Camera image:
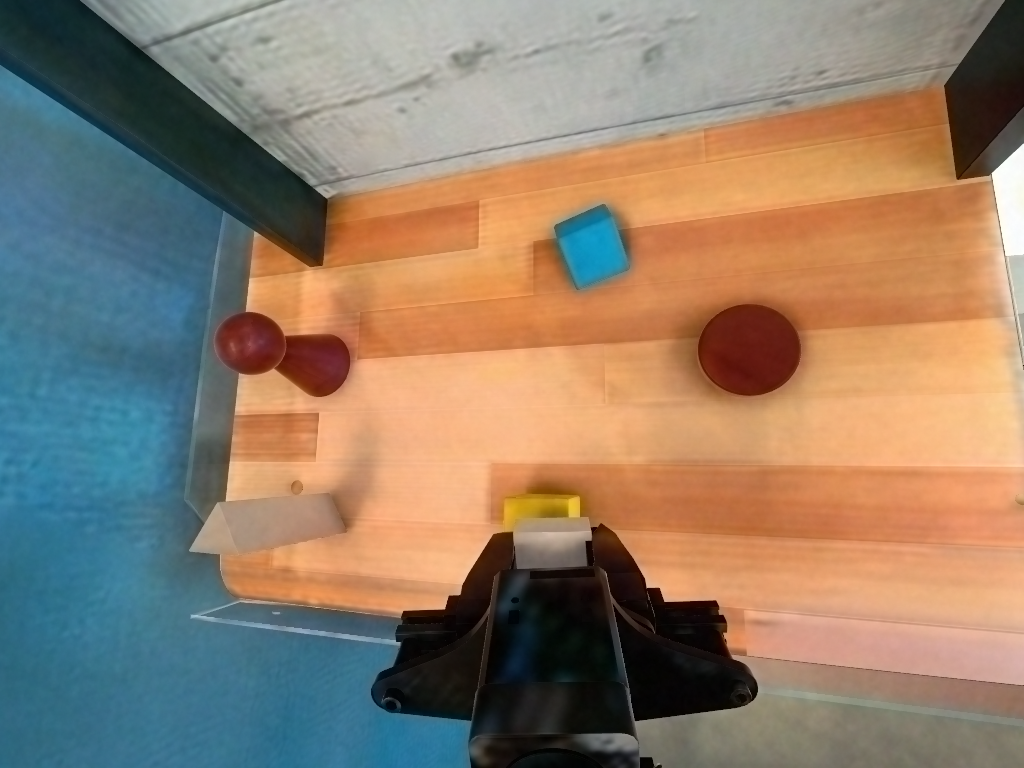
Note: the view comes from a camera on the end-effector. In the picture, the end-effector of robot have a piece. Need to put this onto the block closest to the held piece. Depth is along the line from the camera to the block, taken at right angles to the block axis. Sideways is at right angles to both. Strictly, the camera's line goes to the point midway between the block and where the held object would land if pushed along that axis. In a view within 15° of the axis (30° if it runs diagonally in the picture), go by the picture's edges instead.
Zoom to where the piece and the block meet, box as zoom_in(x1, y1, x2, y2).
zoom_in(480, 430, 700, 650)
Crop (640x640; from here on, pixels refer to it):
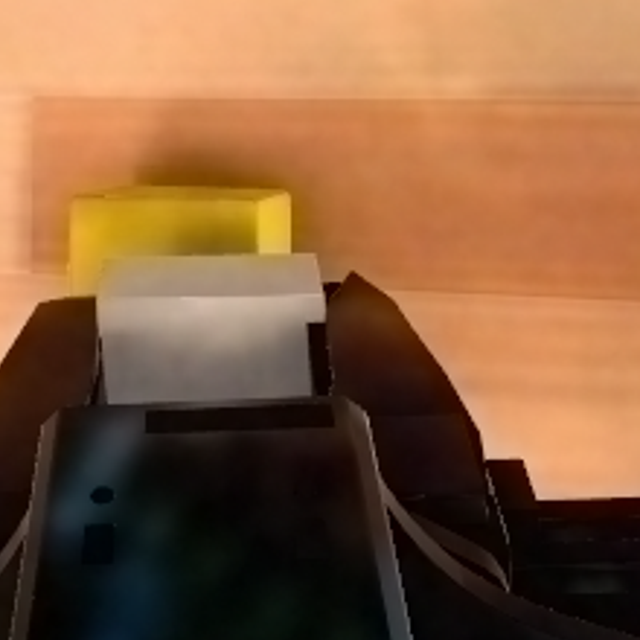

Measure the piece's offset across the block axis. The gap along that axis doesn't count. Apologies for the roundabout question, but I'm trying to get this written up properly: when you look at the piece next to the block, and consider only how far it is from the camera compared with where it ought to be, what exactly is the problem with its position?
It's too close to the camera

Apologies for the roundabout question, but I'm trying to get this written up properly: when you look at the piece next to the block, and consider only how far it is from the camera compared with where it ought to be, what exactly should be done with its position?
Move it farther from the camera

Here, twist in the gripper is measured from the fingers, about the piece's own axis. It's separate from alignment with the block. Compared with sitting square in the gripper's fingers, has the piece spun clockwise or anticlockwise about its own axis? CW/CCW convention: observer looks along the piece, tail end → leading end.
Clockwise
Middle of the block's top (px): [160, 298]
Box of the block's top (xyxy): [64, 193, 261, 410]
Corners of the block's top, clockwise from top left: [66, 193], [258, 198], [261, 410], [64, 396]
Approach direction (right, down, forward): [0.30, 0.16, 0.94]
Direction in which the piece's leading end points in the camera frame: [0.07, -0.10, 0.99]
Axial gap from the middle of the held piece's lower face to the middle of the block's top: 12.0 mm
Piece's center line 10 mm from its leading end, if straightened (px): [196, 368]
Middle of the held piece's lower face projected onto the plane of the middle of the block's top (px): [231, 343]
